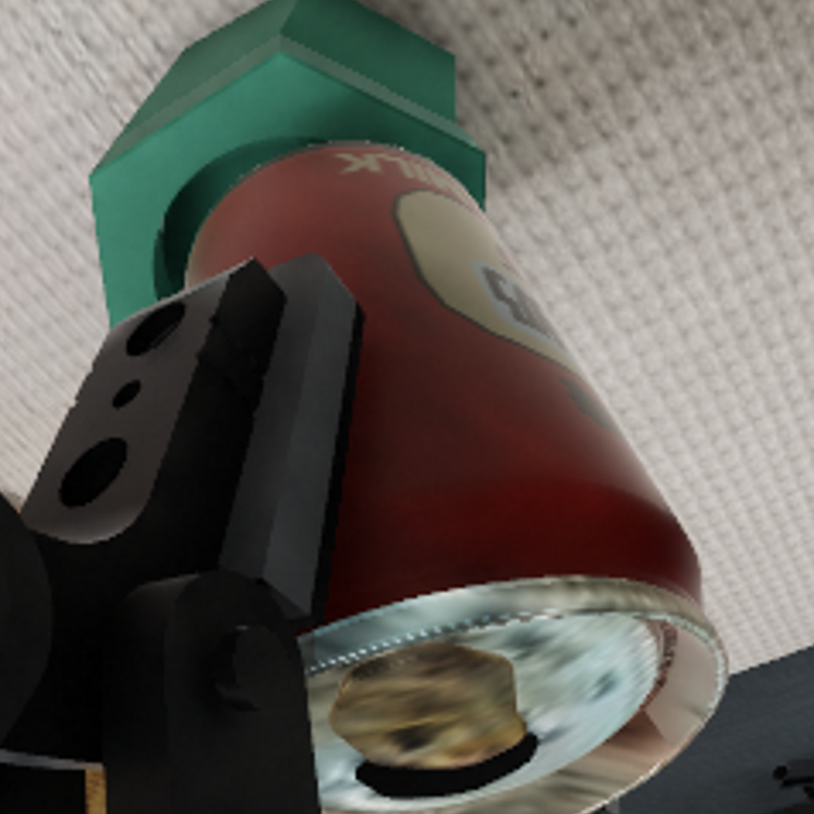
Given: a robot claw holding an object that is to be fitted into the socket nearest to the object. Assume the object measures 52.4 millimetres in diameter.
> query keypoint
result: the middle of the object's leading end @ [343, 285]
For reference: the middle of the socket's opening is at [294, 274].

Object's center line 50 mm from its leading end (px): [393, 492]
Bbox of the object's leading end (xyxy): [186, 139, 492, 407]
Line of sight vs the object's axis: 31 degrees
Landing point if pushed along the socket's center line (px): [334, 245]

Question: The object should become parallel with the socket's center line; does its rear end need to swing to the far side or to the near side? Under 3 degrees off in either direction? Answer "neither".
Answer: Near side

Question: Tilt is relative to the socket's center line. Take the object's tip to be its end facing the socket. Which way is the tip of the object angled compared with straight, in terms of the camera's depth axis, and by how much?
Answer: Toward the camera, 6°

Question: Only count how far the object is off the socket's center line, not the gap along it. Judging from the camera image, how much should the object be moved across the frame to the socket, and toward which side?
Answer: 8.3 mm toward the left

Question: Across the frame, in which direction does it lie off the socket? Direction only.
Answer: right

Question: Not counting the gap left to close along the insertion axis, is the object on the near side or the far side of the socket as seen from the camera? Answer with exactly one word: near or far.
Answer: near

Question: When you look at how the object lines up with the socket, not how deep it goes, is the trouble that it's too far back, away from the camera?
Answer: No
